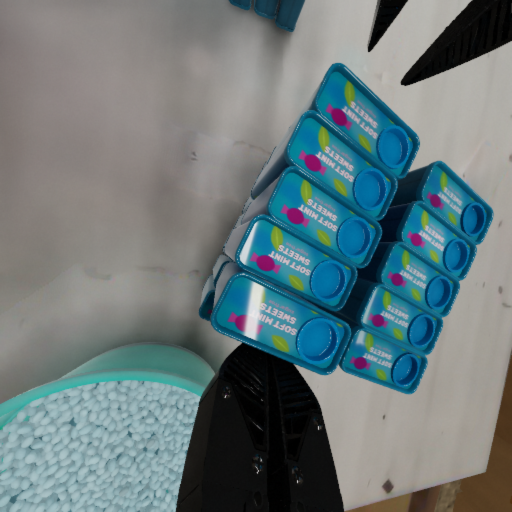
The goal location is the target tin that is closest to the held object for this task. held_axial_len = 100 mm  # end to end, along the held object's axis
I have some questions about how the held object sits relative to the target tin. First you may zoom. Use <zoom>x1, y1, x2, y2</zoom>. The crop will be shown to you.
<zoom>170, 240, 300, 370</zoom>
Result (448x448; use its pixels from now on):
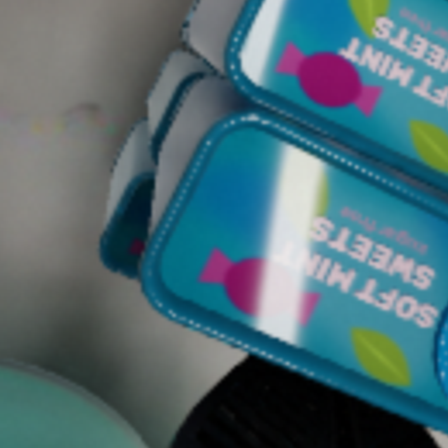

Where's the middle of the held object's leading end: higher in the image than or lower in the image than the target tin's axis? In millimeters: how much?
0.0 mm

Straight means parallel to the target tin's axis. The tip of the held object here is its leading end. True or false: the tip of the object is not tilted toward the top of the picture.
True

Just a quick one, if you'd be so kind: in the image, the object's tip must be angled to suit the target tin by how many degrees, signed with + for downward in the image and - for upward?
-3°

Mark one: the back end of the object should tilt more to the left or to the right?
right

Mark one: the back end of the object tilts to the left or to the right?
left

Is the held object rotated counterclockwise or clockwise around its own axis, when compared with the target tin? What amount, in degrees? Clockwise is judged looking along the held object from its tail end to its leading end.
clockwise, 1°

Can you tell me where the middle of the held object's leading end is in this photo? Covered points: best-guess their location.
(291, 170)

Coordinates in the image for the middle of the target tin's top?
(277, 163)

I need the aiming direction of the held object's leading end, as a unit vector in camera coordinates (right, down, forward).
[-0.19, -0.03, 0.98]

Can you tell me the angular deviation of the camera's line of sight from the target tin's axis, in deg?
19°

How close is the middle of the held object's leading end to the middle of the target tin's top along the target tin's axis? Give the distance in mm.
Can't tell exactly from this far: probably 2 to 24 mm. A closer look would settle it.

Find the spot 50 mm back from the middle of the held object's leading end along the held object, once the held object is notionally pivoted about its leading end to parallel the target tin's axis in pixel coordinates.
(337, 224)

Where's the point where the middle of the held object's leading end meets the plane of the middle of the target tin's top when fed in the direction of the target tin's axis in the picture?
(284, 162)
